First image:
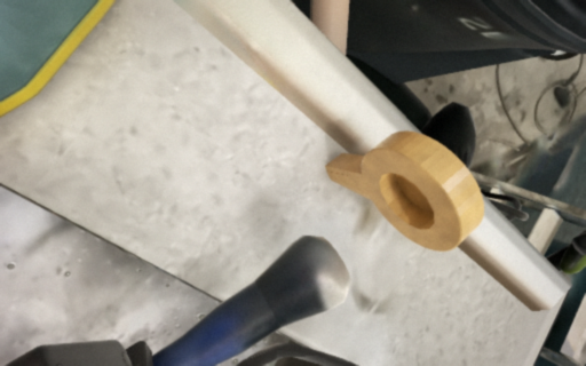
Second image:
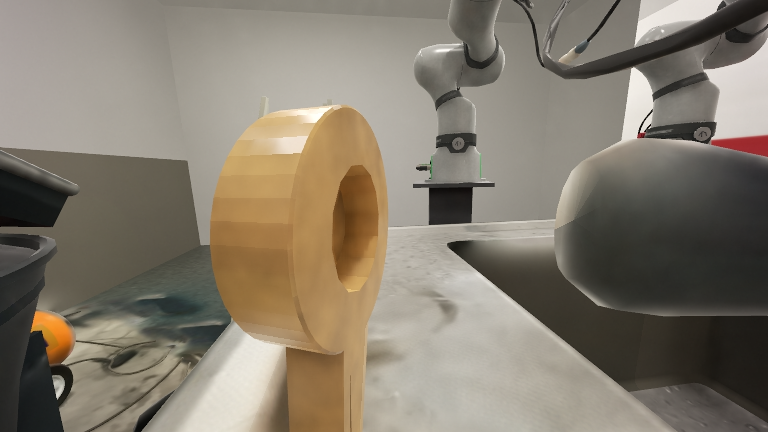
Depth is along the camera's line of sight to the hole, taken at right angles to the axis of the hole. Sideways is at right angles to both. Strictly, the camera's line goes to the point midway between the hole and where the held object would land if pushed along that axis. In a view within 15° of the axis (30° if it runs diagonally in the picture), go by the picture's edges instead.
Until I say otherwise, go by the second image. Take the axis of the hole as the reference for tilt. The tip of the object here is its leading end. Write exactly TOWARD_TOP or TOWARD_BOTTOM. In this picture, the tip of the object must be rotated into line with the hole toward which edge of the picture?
TOWARD_BOTTOM
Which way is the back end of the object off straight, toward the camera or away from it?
Toward the camera, by 4°.
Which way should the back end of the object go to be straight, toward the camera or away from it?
Away from the camera, by 4°.
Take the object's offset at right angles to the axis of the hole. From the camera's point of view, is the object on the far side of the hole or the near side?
The near side
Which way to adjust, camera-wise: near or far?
Far.
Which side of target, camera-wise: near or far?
Near.
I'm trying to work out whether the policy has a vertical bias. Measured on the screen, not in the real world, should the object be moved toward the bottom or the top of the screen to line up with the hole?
Bottom
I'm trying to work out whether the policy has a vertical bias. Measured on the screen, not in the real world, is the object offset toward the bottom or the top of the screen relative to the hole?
Top
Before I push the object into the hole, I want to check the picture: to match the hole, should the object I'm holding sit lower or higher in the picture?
lower
